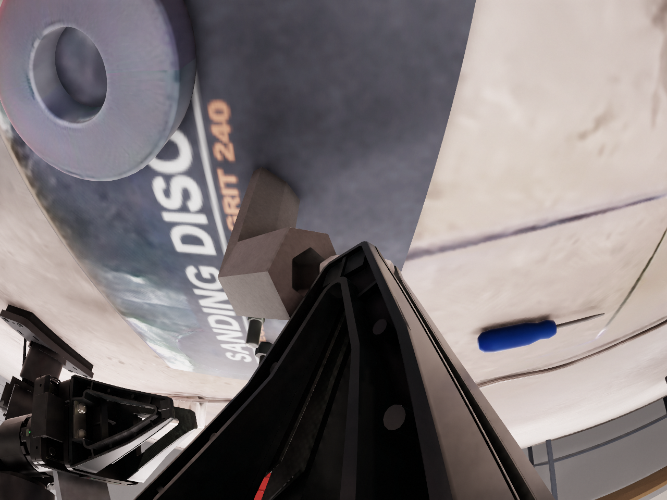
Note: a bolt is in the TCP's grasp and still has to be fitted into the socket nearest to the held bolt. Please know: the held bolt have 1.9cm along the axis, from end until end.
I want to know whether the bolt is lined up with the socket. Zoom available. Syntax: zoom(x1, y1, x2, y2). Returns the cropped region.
zoom(270, 220, 380, 330)
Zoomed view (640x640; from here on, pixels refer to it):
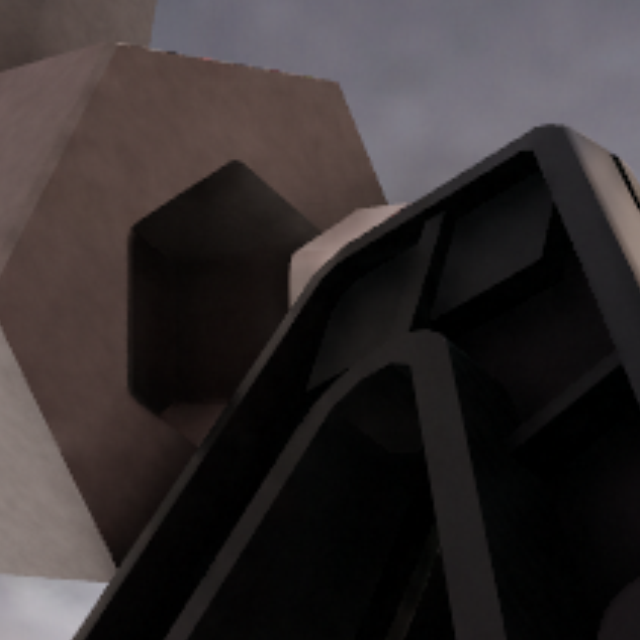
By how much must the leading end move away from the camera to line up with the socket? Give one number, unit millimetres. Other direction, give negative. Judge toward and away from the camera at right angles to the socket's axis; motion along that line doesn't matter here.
-6.6
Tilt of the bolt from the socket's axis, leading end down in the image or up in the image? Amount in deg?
up, 1°
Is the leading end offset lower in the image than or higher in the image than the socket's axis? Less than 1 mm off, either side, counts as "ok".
ok
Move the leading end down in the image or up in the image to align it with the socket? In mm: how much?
up, 0.6 mm
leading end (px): [349, 316]
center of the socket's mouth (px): [236, 314]
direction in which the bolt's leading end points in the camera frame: [-0.70, 0.10, 0.71]
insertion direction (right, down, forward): [-0.71, 0.12, 0.70]
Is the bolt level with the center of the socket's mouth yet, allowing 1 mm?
yes
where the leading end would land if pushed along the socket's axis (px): [345, 316]
